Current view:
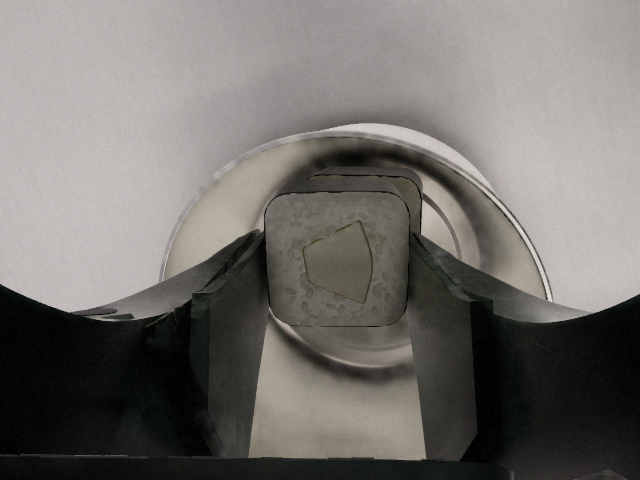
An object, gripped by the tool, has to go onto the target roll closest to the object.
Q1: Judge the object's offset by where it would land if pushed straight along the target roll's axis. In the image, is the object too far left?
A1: Yes
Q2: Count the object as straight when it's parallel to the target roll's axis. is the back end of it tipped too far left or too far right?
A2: right
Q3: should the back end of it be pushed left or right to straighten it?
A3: left
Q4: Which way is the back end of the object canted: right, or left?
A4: It's canted right.
